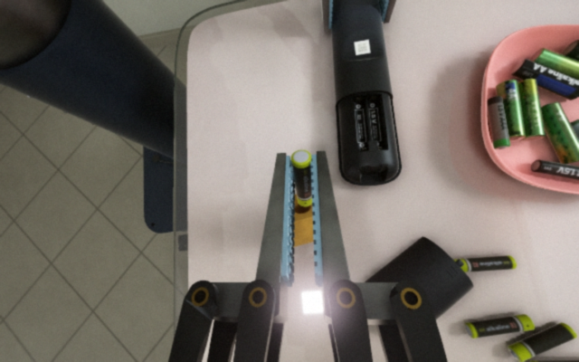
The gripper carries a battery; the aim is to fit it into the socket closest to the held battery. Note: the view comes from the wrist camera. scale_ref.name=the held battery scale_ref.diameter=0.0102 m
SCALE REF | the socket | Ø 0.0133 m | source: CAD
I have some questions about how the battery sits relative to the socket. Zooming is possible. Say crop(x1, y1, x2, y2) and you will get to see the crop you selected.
crop(250, 140, 350, 240)
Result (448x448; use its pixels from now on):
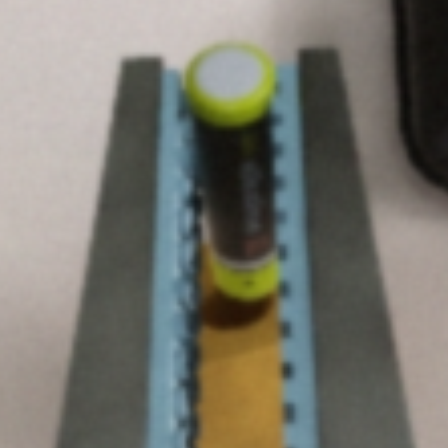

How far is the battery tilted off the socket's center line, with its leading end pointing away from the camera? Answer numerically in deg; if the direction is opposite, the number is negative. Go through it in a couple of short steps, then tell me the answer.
If it were straight, the battery would be seen about 41° from end-on
It's seen about 31° from end-on
Its rear end leans 41 - 31 = 10° closer to the camera, so its leading end points farther from the camera
Answer: 10

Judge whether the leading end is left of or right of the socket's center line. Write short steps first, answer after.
Leading end at (248, 273), socket at (229, 295)
Gap along the axis ≈ 4.6 mm
Pushed straight in, it lands at (249, 293)
Its miss has a component of 20.2 px right
Scale that way ≈ 6.66 px/mm
Offset = 20.2 / 6.66 = 3.0 mm
Answer: Right

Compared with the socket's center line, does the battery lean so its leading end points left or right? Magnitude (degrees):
Right, 1°
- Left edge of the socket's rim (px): (185, 298)
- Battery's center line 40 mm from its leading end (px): (231, 97)
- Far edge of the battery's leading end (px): (245, 244)
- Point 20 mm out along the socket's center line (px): (221, 200)
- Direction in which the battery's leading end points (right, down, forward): [0.10, 0.58, 0.81]
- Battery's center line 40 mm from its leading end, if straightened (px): (233, 53)
